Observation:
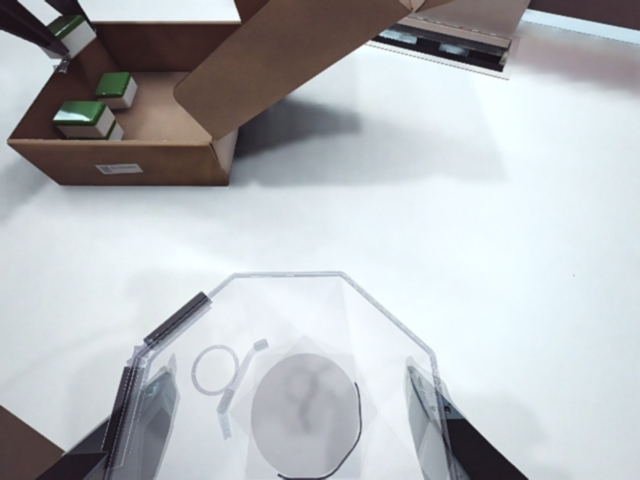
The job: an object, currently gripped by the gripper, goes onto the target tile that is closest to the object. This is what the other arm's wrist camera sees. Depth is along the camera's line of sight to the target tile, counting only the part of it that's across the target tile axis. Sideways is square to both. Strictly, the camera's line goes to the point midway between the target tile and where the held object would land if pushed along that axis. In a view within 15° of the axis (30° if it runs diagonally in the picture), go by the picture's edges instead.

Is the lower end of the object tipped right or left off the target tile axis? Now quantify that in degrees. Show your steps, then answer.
Lower end at [75, 48]
20 mm back along its center line: [57, 27]
If it were straight, that would be at [60, 27]
The difference has a component of 2.2 px left
At about 1.08 px/mm, that's 2.2 / 1.08 = 2.0 mm
Its upper end leans asin(2.0 / 20) = 6° that way, so its lower end points right
Final answer: right, 6°
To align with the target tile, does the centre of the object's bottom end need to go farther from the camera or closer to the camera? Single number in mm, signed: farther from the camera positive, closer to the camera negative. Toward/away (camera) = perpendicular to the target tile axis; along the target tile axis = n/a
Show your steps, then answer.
Lower end at [75, 48], target tile at [111, 82]
Gap along the axis ≈ 47.9 mm
Pushed straight on, it lands at [104, 89]
Its miss has a component of 3.9 px closer to the camera
Scale that way ≈ 0.5 px/mm
Offset = 3.9 / 0.5 = 7.8 mm
Final answer: 7.8
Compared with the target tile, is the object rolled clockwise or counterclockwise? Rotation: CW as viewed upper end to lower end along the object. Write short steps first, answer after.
Across its lower end, its midline runs from [61, 60] to [88, 37]
Matched to the target tile, that would run from [67, 59] to [82, 37]
So it's rolled about 21° clockwise
Final answer: clockwise
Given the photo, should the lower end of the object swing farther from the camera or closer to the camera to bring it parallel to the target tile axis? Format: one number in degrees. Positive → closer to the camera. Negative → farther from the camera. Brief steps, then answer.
Lower end at [75, 48]
20 mm back along its center line: [57, 27]
If it were straight, that would be at [60, 27]
The difference has a component of 1.3 px farther from the camera
At about 0.51 px/mm, that's 1.3 / 0.51 = 2.5 mm
Its upper end leans asin(2.5 / 20) = 7° that way, so its lower end points closer to the camera
Final answer: -7
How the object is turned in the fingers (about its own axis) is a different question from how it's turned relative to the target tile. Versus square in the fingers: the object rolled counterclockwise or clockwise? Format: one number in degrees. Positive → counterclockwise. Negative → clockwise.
-12
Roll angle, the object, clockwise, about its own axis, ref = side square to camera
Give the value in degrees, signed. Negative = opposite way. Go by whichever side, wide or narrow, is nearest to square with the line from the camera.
-31
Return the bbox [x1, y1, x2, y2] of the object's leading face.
[50, 36, 98, 60]
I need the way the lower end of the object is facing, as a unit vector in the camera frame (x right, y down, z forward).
[0.17, 0.49, 0.85]
